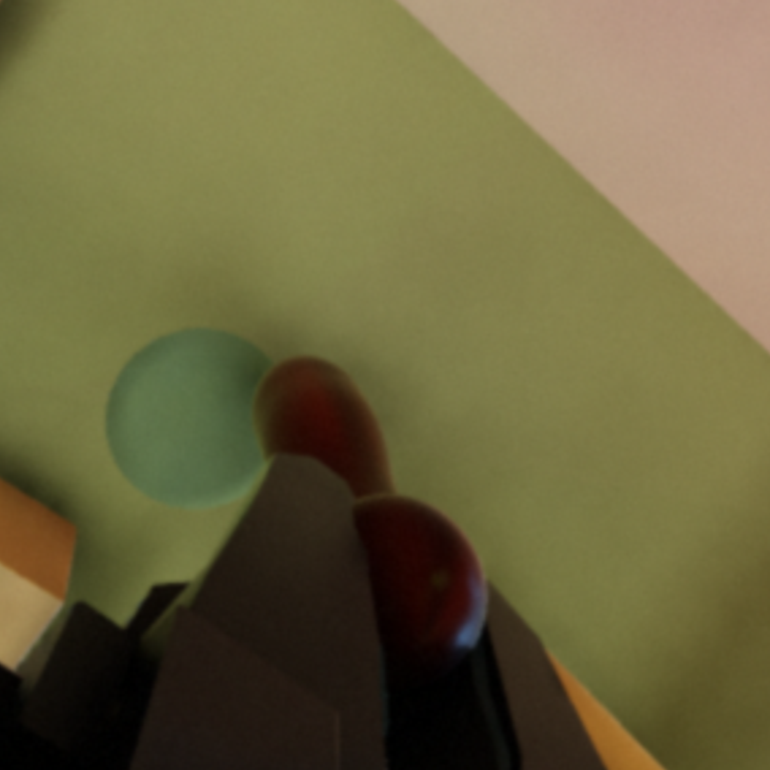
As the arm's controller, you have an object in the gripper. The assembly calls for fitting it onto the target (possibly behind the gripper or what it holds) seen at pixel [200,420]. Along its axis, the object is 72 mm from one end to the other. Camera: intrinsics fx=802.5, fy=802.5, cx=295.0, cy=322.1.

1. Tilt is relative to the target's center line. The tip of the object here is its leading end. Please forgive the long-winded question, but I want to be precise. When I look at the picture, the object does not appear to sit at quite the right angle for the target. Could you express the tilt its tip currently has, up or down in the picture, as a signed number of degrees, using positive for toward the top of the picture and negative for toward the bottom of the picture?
+4°
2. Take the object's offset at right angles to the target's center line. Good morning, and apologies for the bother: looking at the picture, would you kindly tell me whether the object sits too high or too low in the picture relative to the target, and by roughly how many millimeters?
Too high, by 5.2 mm
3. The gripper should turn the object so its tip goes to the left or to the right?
So the tip goes to the left.
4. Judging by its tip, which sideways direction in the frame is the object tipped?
Right
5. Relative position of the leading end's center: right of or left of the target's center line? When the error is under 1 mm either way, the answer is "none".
Right
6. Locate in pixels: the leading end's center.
[302, 401]
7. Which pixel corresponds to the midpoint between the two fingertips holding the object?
[348, 578]
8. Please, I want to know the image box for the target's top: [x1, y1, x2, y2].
[105, 328, 290, 509]
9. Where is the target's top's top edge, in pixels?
[199, 328]
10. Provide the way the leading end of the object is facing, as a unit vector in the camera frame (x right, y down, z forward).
[-0.14, -0.20, 0.97]
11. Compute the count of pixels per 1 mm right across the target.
5.5
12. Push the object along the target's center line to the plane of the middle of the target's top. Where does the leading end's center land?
[289, 388]
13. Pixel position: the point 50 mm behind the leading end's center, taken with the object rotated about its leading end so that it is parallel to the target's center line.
[394, 497]
